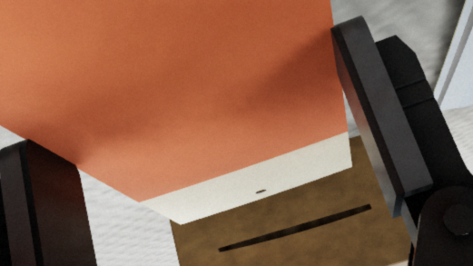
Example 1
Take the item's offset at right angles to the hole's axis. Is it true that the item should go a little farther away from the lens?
No

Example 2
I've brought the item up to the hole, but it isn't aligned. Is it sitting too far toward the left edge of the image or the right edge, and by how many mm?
The left edge, 10 mm

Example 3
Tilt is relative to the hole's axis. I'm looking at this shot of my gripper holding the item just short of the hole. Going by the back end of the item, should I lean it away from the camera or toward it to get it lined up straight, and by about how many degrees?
Away from the camera, 4°

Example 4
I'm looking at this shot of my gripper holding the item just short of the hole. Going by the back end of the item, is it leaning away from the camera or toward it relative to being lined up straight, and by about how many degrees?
Toward the camera, 4°

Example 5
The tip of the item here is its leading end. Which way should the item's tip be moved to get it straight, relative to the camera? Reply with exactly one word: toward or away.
toward

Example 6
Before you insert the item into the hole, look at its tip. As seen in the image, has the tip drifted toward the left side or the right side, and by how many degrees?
The right side, 7 degrees
